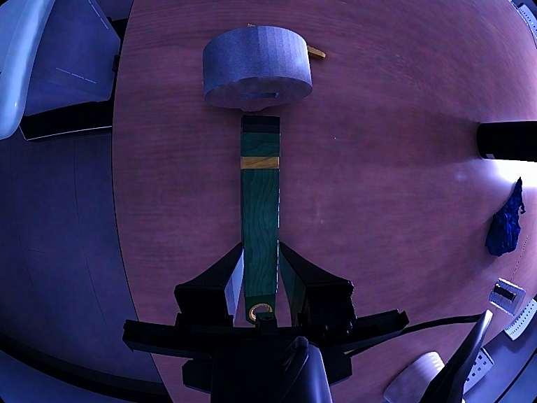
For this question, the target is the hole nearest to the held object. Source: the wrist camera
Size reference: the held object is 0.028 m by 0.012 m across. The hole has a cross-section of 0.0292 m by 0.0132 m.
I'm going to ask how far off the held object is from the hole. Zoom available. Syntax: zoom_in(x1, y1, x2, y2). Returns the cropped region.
zoom_in(180, 30, 360, 210)
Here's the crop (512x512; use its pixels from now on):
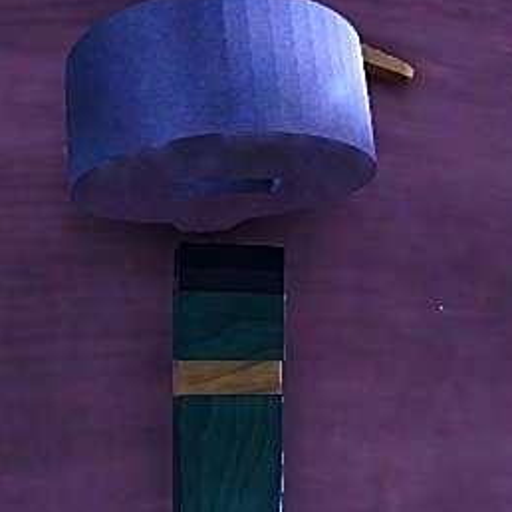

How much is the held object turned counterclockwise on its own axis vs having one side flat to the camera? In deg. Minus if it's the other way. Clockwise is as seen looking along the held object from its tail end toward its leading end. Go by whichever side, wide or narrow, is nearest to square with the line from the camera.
-12

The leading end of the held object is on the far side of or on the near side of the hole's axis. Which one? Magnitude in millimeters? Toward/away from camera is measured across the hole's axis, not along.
1 mm to the far side

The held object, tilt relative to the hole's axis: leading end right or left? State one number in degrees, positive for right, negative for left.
6

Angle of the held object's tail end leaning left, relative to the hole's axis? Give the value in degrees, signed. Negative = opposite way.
6

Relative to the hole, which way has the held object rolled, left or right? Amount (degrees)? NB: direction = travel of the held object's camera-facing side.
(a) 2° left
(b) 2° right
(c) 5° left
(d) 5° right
d
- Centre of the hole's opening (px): [223, 187]
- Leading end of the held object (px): [228, 247]
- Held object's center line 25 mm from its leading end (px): [227, 339]
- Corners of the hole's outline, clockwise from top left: [170, 183], [282, 178], [272, 191], [168, 197]
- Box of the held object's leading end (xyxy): [173, 240, 285, 253]
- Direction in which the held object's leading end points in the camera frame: [0.01, -0.98, -0.19]
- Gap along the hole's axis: 17 mm
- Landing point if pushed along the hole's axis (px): [223, 188]
